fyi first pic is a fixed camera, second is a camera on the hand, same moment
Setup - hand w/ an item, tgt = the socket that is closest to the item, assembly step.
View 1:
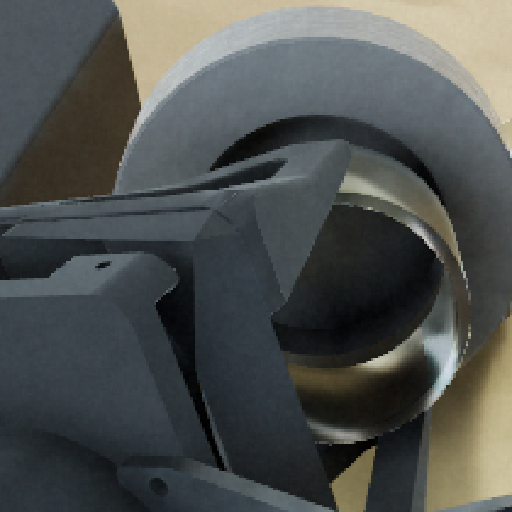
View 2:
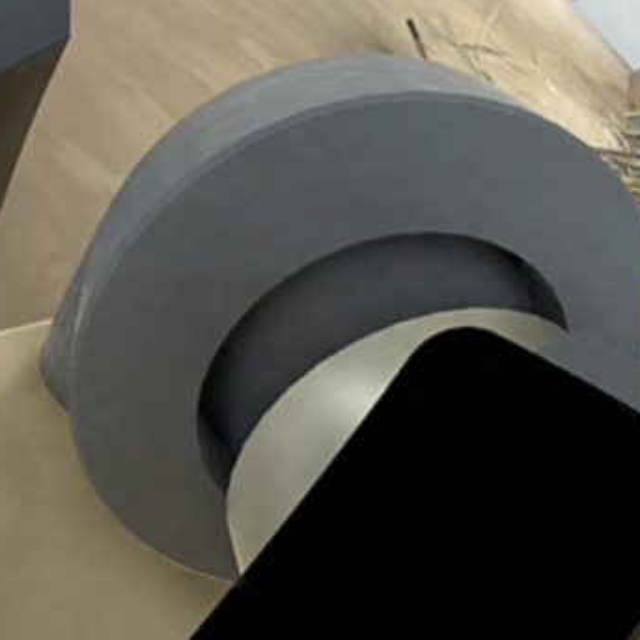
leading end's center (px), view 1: [329, 265]
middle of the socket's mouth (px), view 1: [319, 238]
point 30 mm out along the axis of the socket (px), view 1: [318, 295]
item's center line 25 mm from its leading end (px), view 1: [332, 312]
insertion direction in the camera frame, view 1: [-0.05, -0.39, 0.92]
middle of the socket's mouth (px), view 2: [394, 410]
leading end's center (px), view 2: [426, 477]
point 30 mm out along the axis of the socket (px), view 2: [475, 578]
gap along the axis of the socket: 11.7 mm
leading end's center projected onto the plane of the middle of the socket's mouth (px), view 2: [399, 421]
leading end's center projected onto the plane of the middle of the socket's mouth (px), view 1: [329, 243]
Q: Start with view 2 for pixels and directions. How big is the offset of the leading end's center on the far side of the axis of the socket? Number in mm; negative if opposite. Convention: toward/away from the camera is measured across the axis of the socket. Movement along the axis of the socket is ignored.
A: 2.5
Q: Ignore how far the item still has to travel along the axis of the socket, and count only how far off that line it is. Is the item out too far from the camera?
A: Yes
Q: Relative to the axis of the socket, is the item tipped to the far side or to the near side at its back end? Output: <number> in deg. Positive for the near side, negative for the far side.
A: -1
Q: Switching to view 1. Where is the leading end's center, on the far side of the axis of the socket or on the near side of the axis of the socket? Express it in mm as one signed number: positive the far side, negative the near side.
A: 1.2
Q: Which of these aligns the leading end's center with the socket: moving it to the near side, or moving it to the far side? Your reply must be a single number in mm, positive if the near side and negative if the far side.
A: 1.2
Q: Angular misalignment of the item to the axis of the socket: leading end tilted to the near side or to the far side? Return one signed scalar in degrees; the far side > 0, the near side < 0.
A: 1
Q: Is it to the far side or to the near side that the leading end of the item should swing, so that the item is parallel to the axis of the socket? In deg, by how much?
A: near side, 1°
